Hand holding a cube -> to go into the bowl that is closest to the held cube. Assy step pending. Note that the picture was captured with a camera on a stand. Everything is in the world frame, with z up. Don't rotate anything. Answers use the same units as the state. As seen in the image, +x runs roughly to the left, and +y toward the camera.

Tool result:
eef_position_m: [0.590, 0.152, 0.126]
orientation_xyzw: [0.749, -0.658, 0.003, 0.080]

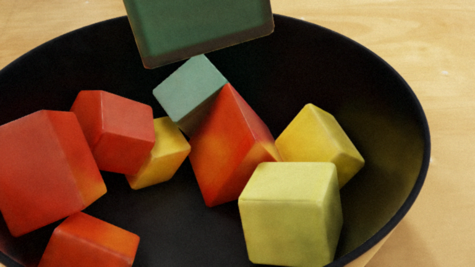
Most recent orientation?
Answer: [0.749, -0.658, 0.003, 0.080]

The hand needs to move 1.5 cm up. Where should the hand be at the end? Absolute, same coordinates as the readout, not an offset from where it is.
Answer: [0.590, 0.152, 0.141]

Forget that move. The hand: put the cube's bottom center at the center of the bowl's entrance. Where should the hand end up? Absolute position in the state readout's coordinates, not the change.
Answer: [0.594, 0.141, 0.096]
